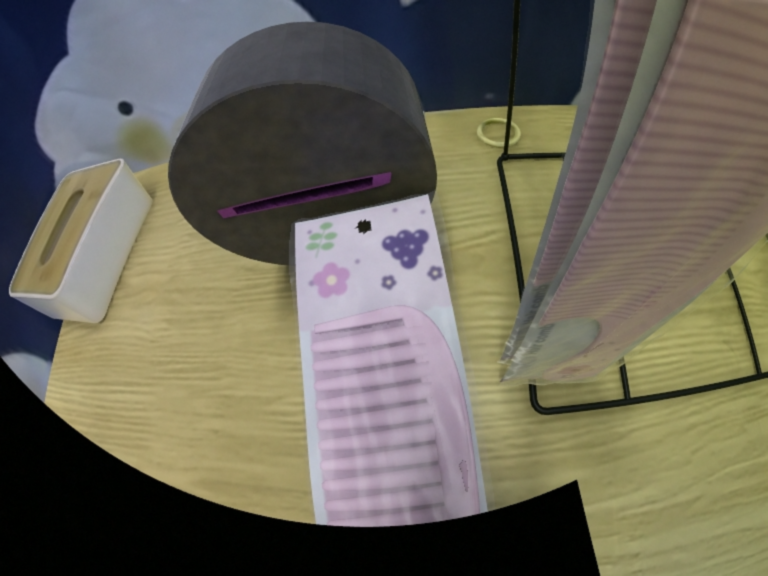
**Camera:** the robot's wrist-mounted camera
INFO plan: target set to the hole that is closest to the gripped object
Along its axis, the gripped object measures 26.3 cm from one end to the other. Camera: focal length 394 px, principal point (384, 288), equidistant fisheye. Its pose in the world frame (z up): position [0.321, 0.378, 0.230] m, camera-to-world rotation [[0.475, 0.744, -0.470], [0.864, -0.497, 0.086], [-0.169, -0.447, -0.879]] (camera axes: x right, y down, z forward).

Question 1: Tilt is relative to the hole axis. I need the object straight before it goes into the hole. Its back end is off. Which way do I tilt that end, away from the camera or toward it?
Toward the camera.

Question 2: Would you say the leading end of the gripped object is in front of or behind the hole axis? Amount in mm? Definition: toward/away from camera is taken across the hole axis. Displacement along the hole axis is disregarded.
in front, 5.6 mm

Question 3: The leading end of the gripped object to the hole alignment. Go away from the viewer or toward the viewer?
away

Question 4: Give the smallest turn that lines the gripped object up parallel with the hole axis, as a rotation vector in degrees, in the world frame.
[-1, -3, -3]

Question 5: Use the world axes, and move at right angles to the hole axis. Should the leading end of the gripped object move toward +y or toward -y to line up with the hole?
-y

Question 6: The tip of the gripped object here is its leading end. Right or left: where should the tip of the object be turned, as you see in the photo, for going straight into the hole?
right

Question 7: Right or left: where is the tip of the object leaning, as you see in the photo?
left

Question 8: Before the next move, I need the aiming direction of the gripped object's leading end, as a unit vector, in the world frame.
[-0.93, 0.37, 0.06]

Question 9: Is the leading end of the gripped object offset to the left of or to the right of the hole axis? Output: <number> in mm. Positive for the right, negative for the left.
26.2

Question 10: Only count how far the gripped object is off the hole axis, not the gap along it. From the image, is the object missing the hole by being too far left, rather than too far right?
No
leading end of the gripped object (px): (361, 205)
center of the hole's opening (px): (301, 196)
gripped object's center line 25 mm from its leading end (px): (368, 256)
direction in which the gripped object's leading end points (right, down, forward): [-0.14, -0.90, 0.41]
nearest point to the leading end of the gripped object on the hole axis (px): (300, 214)
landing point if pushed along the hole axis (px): (360, 187)
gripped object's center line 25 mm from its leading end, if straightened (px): (364, 254)
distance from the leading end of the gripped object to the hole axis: 26.7 mm
